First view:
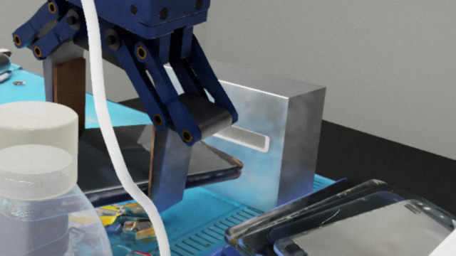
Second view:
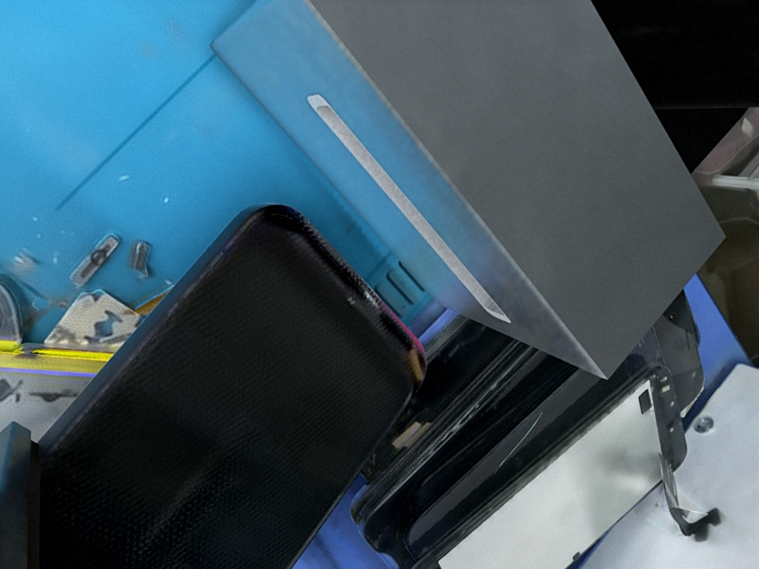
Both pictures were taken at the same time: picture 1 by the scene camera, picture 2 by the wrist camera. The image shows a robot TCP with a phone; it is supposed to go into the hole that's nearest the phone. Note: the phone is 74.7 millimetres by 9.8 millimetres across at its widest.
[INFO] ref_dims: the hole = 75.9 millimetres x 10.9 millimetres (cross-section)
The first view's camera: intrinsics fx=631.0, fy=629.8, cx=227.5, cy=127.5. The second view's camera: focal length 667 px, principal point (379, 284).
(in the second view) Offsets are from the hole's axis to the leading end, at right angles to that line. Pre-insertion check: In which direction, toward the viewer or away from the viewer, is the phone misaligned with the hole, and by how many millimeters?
Away from the viewer, 9.3 mm
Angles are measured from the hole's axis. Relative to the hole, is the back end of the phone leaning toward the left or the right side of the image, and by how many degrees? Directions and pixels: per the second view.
Toward the right side, 5 degrees
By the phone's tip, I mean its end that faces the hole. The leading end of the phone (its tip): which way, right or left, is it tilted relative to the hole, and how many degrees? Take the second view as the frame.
Left, 5°
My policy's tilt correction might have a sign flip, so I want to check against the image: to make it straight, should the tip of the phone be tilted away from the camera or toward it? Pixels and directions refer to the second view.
The tip should be tilted toward the camera.
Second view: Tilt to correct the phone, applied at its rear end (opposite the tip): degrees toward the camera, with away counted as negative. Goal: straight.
-8°
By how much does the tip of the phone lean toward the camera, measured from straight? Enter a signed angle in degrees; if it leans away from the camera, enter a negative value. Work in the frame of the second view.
-8°
